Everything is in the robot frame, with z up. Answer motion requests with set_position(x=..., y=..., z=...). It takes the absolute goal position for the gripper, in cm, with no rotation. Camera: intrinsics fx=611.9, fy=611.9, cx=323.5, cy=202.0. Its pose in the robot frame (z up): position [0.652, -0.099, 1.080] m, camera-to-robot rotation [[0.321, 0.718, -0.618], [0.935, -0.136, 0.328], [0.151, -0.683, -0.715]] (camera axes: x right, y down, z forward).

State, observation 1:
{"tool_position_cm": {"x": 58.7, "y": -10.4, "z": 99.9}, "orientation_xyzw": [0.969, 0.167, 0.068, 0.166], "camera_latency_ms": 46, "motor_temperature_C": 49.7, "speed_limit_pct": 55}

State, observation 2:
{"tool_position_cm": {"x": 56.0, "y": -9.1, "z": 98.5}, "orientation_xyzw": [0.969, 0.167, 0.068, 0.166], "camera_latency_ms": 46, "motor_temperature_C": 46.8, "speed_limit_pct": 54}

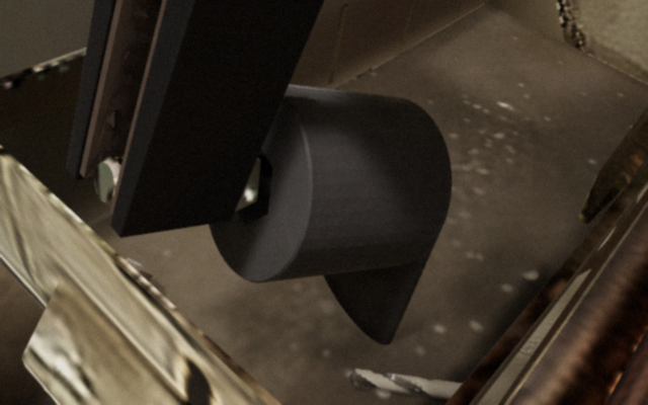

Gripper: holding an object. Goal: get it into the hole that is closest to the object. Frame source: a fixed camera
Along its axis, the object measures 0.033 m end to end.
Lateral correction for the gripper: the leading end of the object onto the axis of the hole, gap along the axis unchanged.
set_position(x=56.3, y=-9.0, z=98.5)
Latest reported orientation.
[0.969, 0.167, 0.068, 0.166]
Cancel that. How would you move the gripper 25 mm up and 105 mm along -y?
set_position(x=56.0, y=-19.6, z=101.0)
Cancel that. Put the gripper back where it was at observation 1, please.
set_position(x=58.7, y=-10.4, z=99.9)
